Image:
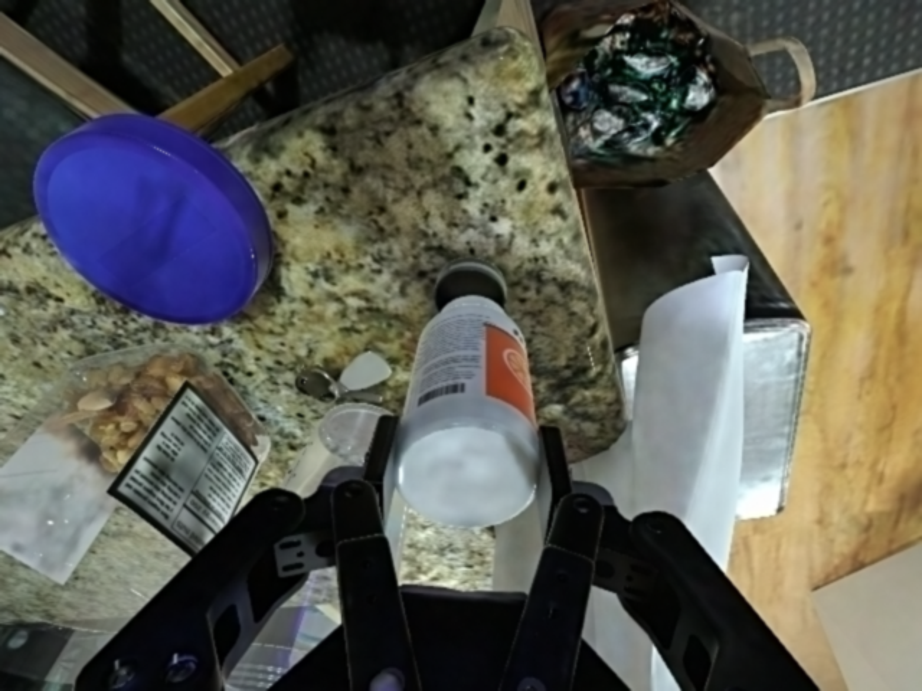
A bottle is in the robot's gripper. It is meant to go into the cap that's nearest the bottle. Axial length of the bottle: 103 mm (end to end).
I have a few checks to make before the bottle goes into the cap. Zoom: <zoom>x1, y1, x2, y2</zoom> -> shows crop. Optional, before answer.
<zoom>300, 190, 740, 630</zoom>
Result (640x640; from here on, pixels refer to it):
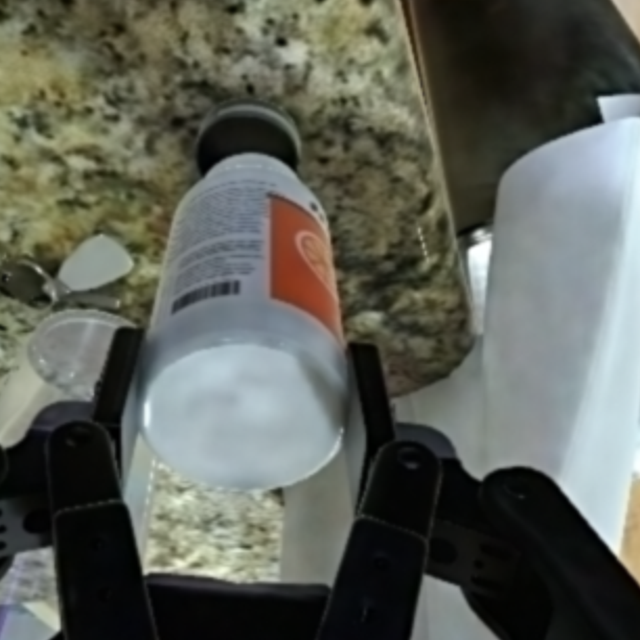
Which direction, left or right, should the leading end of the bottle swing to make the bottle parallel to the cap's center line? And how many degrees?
2° right
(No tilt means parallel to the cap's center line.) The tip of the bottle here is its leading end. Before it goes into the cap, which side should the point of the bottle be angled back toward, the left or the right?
It should be angled back toward the right.
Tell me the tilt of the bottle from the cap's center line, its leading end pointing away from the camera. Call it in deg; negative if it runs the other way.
10
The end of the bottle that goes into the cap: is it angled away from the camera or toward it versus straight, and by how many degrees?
Away from the camera, 10°
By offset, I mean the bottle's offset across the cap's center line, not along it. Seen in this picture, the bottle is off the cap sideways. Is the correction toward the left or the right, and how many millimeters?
Toward the left, 3.8 mm
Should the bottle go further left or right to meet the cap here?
left
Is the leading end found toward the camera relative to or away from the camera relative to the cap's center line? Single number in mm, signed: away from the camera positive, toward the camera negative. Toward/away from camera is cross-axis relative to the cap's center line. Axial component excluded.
-3.9
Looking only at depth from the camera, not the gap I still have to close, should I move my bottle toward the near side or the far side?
Toward the far side.
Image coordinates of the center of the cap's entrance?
(246, 160)
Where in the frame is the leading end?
(251, 201)
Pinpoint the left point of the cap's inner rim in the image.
(197, 154)
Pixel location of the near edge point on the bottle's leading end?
(257, 153)
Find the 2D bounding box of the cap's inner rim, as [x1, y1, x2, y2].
[197, 119, 295, 198]
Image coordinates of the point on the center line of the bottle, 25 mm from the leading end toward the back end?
(249, 239)
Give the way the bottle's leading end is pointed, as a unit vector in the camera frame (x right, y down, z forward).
[0.04, -0.51, 0.86]
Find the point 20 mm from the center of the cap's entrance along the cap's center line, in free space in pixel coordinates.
(241, 193)
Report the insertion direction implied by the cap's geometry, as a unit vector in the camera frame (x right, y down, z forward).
[0.10, -0.65, 0.75]
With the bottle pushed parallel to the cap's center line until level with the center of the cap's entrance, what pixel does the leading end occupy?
(257, 153)
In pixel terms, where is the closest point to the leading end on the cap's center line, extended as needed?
(239, 208)
